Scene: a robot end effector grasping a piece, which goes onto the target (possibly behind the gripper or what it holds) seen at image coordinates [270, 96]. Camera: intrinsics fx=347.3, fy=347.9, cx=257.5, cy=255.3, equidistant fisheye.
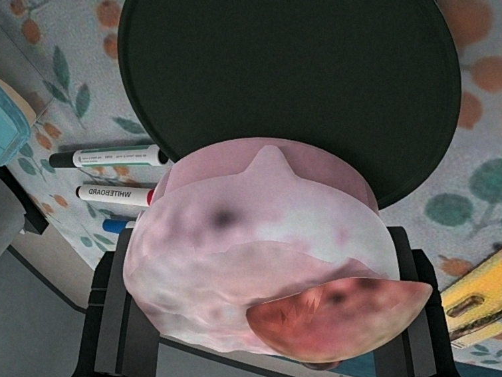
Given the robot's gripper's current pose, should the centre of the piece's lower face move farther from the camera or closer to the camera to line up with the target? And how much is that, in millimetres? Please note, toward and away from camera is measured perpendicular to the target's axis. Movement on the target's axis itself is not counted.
closer, 30.2 mm
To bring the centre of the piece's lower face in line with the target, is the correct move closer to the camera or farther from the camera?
closer
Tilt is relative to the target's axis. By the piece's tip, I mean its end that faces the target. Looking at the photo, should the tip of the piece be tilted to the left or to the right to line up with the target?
To the right.
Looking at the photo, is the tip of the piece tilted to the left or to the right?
To the left.
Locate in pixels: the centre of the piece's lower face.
(264, 221)
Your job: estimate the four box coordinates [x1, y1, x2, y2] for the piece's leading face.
[154, 134, 375, 273]
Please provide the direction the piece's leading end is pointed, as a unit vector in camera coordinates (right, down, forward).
[0.05, -0.86, 0.51]
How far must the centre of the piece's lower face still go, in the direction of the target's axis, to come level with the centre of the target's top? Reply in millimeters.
10.9 mm
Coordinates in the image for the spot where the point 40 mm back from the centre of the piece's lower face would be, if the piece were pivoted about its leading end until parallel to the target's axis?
(206, 354)
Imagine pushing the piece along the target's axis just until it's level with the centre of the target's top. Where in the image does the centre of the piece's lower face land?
(276, 193)
